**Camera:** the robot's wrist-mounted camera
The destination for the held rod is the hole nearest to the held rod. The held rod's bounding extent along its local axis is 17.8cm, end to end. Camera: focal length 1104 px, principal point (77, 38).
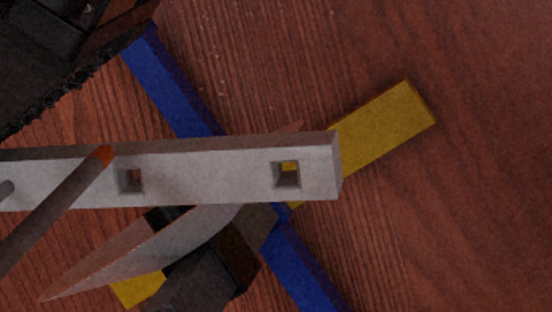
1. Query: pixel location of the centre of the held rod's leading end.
(109, 149)
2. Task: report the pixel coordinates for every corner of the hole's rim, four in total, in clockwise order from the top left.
(115, 170), (139, 169), (142, 193), (118, 194)
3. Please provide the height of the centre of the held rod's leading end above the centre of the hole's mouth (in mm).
0.8
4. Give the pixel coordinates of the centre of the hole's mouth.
(128, 181)
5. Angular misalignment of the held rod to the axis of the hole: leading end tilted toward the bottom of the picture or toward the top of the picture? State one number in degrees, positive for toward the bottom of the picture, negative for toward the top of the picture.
-1
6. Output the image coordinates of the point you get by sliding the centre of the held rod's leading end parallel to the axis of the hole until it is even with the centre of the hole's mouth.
(109, 149)
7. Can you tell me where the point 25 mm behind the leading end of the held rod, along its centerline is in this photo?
(79, 180)
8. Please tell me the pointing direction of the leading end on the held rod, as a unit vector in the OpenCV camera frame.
[0.30, -0.19, 0.93]
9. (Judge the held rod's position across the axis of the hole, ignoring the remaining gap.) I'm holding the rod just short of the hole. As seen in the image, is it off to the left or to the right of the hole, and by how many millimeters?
To the left, 5.1 mm
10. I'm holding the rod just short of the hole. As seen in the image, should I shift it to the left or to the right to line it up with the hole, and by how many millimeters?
To the right, 5.1 mm
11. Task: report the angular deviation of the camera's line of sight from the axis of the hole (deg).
23
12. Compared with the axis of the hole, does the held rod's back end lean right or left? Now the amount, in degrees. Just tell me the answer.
1 degree right
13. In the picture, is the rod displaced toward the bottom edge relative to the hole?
No
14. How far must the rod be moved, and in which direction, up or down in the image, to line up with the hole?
8.2 mm down
